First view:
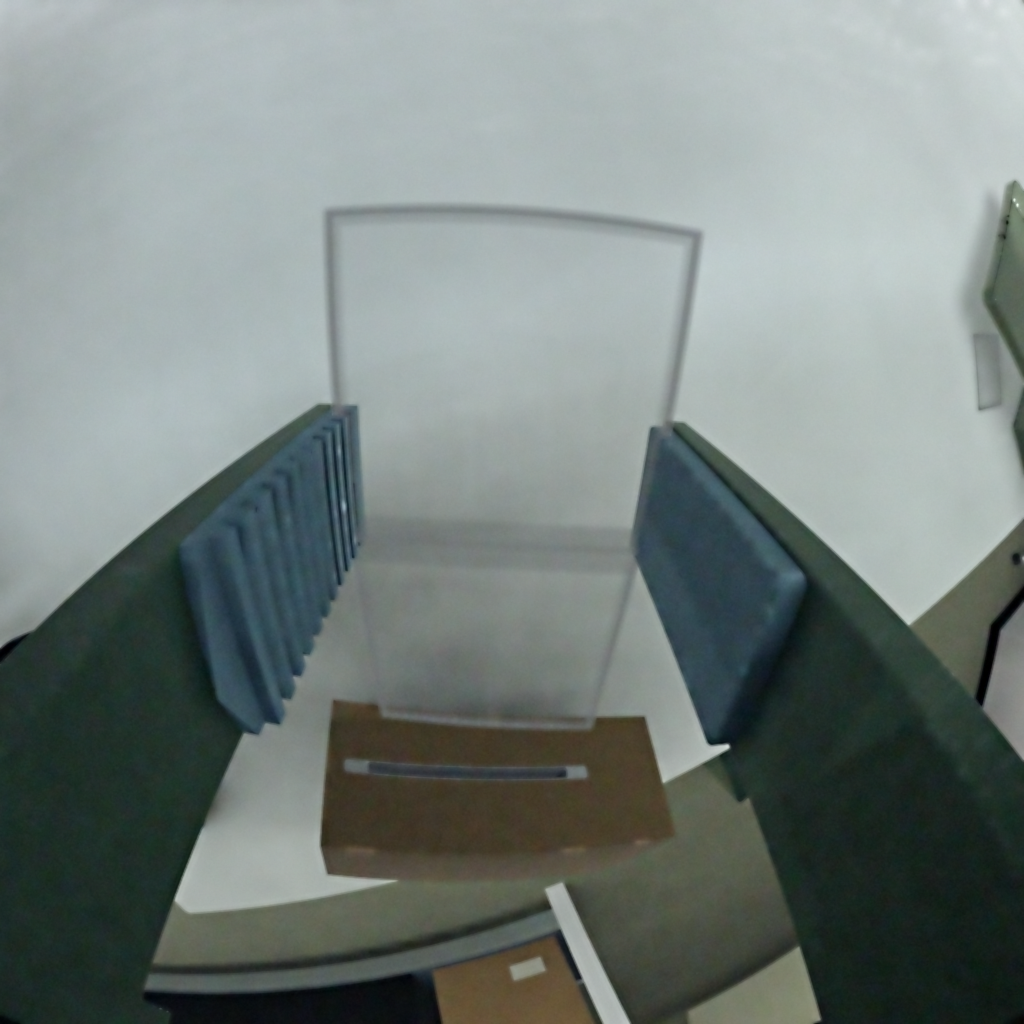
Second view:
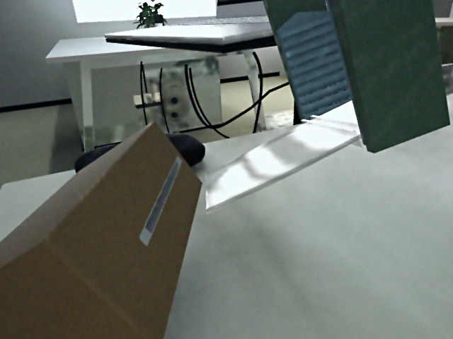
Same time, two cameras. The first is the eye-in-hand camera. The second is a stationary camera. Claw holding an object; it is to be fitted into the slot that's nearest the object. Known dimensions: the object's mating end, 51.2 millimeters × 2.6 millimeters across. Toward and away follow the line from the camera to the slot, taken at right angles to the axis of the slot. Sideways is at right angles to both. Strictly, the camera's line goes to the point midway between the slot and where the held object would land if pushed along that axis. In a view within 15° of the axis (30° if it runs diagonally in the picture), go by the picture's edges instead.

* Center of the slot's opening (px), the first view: (471, 772)
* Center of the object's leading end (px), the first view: (486, 725)
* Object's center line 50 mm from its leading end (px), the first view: (494, 563)
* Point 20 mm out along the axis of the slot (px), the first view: (491, 742)
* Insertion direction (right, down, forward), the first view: [-0.28, 0.74, 0.61]
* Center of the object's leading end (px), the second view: (204, 190)
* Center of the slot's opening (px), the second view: (165, 190)
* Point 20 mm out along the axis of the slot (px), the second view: (207, 165)
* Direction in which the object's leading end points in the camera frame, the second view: [-0.90, 0.45, 0.02]
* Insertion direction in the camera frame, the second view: [-0.83, 0.48, 0.26]
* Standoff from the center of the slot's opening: 13.3 mm
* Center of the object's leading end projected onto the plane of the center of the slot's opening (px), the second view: (177, 206)
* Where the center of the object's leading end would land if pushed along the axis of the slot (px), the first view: (474, 746)

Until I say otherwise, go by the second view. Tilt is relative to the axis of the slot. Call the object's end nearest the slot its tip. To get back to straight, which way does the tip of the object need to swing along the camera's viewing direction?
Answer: Away from the camera

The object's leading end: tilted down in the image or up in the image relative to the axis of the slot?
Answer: Up

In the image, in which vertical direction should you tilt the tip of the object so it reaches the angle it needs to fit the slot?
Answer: Down

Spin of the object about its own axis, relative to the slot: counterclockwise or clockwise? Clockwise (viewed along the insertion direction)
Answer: Clockwise

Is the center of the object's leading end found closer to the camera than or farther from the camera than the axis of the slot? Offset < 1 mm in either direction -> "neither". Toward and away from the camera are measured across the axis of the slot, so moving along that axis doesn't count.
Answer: Farther

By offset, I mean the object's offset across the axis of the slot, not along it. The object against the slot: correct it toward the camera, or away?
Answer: toward the camera

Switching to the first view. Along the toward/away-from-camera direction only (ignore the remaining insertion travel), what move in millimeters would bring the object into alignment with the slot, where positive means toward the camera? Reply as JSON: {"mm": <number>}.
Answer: {"mm": 7.1}
